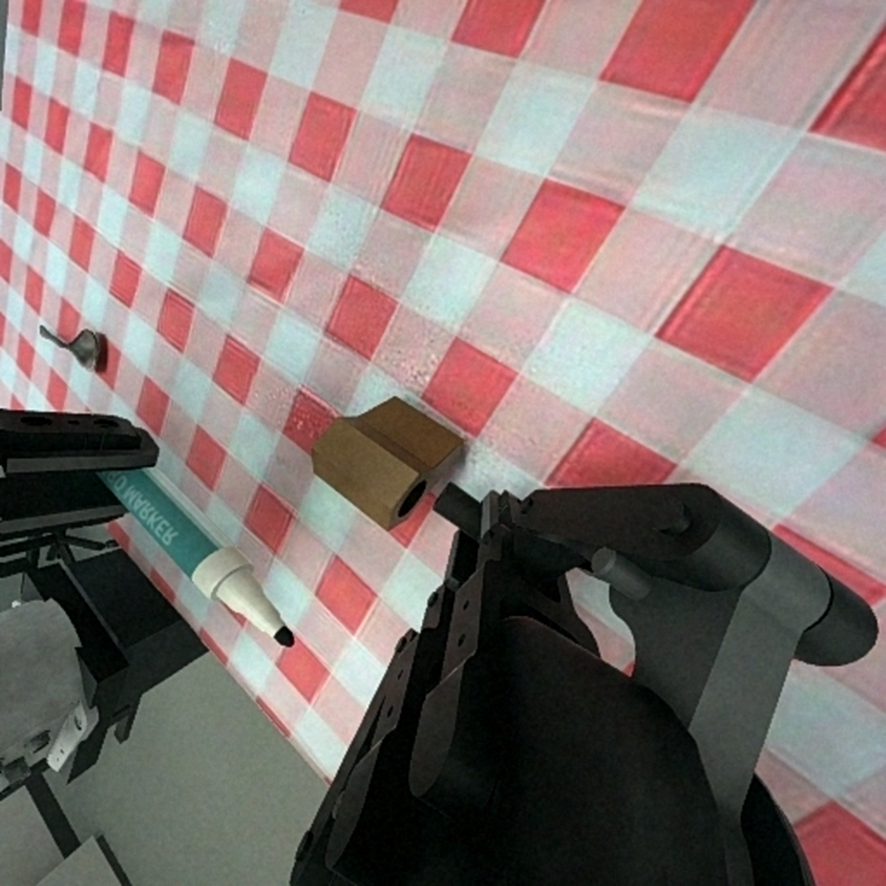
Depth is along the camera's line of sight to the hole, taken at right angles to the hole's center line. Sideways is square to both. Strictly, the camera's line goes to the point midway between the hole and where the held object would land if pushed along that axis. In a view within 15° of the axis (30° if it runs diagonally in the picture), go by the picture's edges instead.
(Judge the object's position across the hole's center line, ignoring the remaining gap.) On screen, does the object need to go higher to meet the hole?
No
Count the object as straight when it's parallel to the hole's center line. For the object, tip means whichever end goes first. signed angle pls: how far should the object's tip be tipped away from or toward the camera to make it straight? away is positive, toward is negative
+16°
